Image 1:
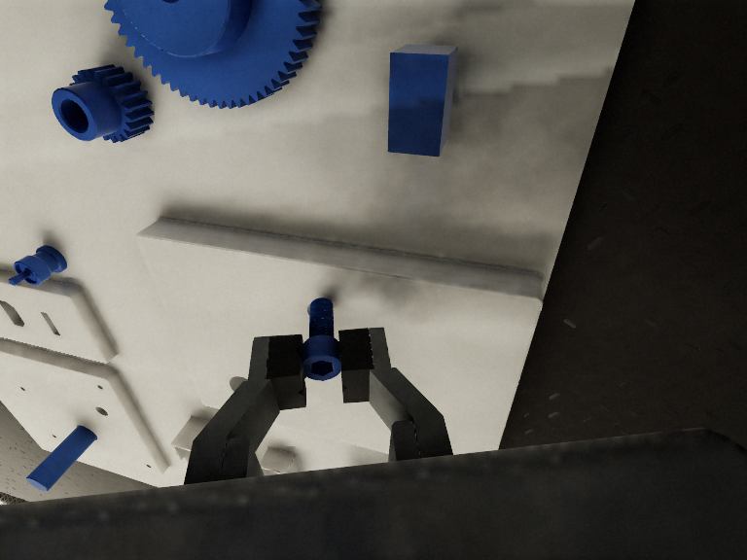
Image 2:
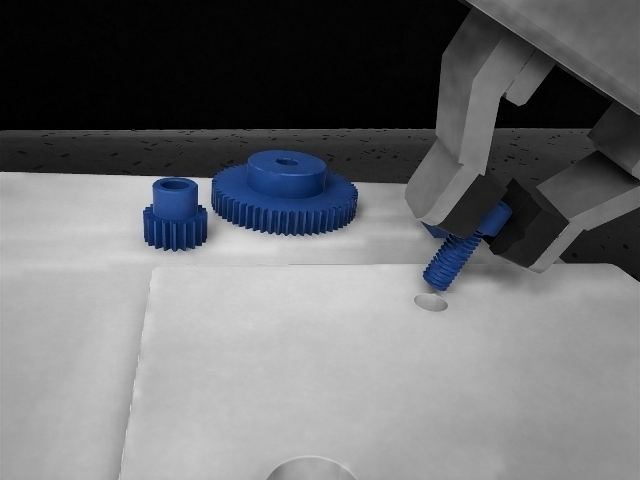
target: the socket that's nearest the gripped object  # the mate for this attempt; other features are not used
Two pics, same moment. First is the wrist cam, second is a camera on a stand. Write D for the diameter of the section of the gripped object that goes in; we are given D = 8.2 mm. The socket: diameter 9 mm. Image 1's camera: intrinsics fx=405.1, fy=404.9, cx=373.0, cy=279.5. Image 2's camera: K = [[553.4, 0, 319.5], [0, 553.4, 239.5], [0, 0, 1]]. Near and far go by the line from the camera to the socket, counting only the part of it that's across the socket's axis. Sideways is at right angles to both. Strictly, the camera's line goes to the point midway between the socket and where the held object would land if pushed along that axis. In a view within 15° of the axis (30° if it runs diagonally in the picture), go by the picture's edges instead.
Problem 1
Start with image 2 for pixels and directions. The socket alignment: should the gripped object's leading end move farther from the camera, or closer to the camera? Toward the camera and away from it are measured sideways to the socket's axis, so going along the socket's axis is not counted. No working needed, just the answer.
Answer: closer
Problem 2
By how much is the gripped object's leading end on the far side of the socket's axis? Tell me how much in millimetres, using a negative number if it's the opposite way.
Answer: 7.0
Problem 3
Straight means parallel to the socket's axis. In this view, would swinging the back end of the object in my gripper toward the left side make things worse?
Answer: No
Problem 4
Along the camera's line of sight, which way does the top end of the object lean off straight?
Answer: Away from the camera
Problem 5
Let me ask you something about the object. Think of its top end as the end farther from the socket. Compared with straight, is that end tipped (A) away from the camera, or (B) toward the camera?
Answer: A
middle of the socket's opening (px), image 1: (318, 312)
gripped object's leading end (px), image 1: (321, 305)
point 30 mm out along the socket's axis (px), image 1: (282, 371)
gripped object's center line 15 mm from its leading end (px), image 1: (321, 335)
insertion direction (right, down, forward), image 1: [0.28, -0.56, 0.78]
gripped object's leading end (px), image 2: (434, 281)
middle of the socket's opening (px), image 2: (431, 301)
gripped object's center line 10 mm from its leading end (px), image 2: (453, 253)
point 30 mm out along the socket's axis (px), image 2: (452, 200)
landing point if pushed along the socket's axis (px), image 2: (432, 289)
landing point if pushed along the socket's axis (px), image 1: (324, 300)
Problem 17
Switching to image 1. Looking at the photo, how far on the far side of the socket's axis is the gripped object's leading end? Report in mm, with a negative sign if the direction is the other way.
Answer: -7.0
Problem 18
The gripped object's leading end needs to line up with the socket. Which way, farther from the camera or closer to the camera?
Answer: farther
